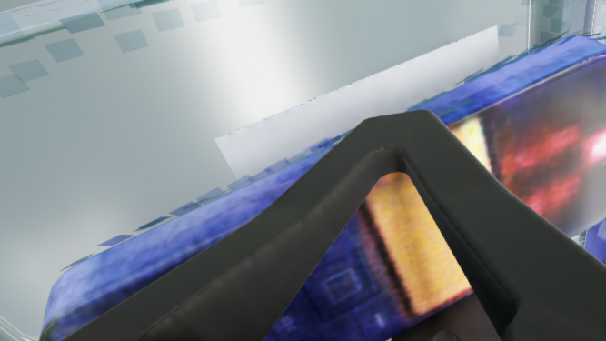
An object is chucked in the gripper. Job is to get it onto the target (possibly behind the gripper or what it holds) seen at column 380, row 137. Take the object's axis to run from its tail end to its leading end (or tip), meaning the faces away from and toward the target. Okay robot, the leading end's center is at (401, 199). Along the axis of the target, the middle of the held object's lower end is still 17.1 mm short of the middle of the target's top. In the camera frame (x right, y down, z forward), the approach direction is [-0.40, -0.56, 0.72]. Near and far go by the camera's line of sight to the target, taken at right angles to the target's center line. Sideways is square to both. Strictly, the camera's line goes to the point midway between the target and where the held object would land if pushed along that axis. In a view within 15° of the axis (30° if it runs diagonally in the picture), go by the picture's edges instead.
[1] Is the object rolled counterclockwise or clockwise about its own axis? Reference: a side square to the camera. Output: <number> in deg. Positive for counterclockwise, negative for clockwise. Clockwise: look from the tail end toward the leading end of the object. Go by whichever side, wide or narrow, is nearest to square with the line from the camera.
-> -13
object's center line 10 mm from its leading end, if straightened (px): (418, 226)
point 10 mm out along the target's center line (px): (395, 158)
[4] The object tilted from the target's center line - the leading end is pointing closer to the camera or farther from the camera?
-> farther
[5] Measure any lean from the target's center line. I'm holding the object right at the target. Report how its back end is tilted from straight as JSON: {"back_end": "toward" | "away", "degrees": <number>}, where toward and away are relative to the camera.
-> {"back_end": "toward", "degrees": 4}
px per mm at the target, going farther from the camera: 3.0
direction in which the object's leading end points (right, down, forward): [-0.40, -0.50, 0.77]
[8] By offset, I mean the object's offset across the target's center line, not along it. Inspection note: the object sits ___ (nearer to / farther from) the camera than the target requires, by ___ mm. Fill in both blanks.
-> Farther from, 5.6 mm
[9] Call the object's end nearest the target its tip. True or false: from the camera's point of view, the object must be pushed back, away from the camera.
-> False
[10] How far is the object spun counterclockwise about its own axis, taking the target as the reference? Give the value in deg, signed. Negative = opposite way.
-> 2
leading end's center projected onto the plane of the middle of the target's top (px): (375, 160)
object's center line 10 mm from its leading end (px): (418, 224)
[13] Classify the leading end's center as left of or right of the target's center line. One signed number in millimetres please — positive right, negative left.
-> -4.5
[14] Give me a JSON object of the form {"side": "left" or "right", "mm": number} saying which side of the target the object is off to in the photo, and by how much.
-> {"side": "left", "mm": 4.5}
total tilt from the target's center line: 5°
